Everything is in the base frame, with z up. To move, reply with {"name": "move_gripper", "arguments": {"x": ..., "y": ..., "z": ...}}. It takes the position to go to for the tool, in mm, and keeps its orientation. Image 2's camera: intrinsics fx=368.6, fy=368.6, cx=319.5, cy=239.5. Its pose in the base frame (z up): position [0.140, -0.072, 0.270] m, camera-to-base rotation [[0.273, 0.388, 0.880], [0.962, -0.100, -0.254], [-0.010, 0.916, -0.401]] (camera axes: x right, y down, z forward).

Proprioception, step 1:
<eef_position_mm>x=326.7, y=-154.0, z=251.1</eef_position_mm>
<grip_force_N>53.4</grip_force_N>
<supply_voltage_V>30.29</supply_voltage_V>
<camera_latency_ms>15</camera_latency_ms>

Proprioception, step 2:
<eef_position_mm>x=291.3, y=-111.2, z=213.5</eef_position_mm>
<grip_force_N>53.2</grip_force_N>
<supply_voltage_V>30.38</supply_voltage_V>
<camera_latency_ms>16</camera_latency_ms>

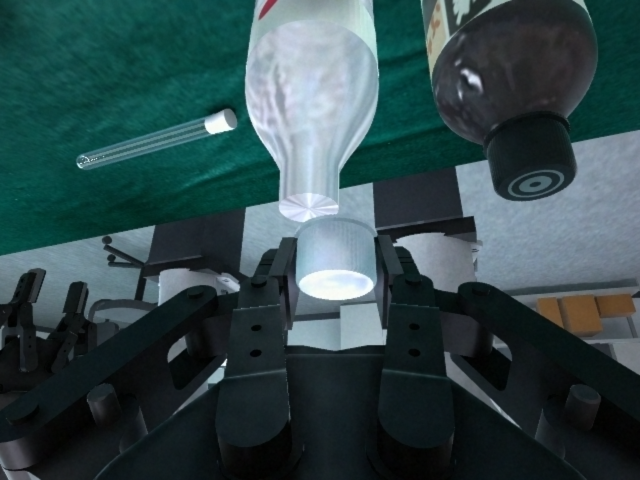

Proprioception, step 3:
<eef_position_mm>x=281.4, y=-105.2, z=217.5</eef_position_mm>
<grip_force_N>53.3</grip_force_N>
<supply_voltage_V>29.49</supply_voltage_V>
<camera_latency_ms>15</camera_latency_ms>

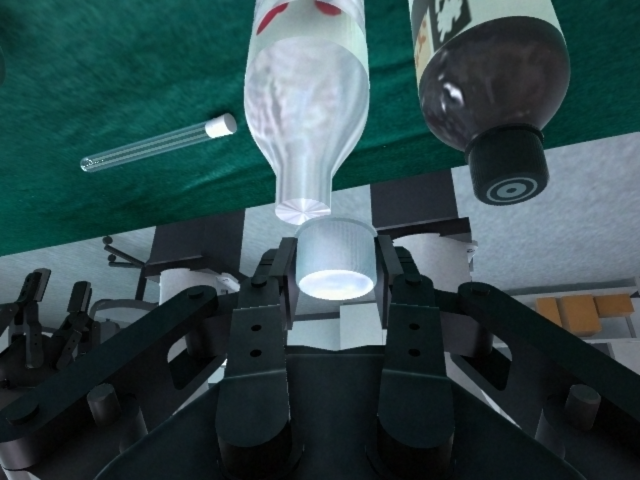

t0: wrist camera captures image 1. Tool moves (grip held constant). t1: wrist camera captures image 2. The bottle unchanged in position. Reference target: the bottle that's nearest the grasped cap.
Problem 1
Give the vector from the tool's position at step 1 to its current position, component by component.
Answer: x=-45.3, y=48.8, z=-33.6

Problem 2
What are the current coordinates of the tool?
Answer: x=281.4, y=-105.2, z=217.5

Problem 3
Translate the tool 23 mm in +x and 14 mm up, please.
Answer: {"name": "move_gripper", "arguments": {"x": 304.4, "y": -105.2, "z": 231.5}}
